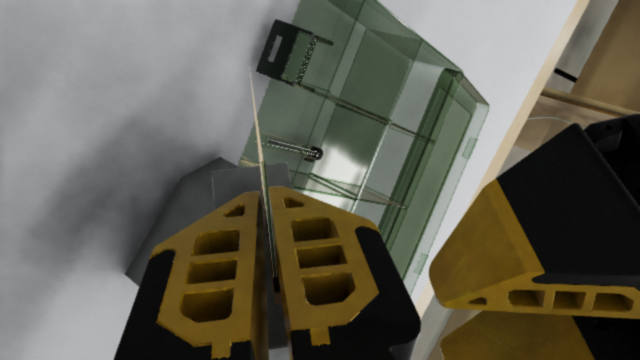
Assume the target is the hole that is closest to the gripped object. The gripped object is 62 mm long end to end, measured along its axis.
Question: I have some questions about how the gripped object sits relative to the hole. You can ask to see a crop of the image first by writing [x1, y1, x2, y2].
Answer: [160, 50, 450, 340]
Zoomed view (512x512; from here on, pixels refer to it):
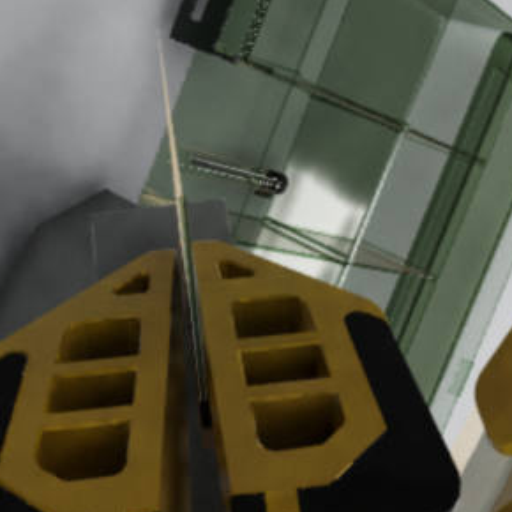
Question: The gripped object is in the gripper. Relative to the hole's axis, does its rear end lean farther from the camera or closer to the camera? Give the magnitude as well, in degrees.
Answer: farther, 11.3 degrees
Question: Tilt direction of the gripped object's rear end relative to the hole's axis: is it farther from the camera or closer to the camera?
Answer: farther
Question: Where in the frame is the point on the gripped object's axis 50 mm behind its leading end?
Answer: (175,150)
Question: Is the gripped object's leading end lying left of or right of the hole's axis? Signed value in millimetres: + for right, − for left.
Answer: -1
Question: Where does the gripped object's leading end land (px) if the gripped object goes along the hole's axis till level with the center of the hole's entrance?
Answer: (194,333)
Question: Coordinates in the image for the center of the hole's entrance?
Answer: (197,333)
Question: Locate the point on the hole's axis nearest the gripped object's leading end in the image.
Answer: (195,318)
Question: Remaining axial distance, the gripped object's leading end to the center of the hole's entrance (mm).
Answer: 8 mm
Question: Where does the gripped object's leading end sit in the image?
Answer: (193,319)
